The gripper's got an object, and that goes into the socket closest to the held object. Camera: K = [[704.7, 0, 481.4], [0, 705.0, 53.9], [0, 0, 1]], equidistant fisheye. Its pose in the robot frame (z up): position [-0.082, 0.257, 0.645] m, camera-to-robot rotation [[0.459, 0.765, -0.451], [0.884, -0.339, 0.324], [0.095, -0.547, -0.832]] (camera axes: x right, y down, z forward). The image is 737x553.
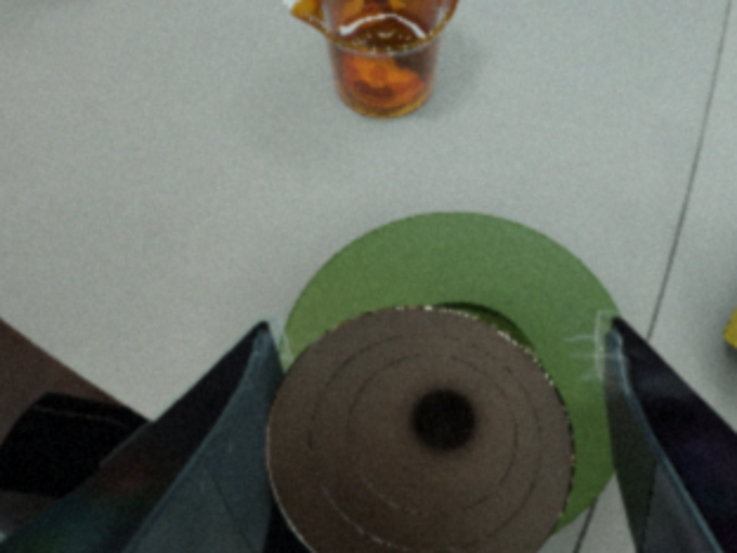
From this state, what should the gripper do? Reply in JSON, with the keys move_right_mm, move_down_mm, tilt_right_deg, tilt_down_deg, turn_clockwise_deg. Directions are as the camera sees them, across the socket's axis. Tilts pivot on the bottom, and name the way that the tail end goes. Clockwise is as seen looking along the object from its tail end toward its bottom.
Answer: {"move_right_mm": -0.7, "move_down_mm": -4.4, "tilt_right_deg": 7, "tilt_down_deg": -10, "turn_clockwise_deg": 0}
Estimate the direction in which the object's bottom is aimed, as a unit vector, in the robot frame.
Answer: [-0.10, 0.19, -0.98]
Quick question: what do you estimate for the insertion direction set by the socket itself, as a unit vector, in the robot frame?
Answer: [0.00, 0.00, -1.00]
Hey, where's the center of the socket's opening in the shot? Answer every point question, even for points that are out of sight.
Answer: [458, 381]
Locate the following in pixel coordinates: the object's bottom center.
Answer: [462, 392]
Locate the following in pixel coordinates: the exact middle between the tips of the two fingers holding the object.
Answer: [419, 354]
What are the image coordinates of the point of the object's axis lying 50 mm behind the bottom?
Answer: [451, 407]
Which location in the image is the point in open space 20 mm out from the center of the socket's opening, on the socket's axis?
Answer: [463, 373]
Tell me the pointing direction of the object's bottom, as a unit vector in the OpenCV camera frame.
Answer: [0.02, 0.39, 0.92]
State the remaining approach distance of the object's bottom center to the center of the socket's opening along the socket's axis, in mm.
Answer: Hard to tell when looking along the axis: probably 0 to 15 mm. A side view would settle it.
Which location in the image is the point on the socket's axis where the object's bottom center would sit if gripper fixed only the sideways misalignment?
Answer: [460, 378]
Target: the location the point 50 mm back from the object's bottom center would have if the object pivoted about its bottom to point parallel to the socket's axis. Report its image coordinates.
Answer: [476, 371]
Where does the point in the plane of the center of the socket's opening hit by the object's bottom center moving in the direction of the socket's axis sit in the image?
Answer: [460, 394]
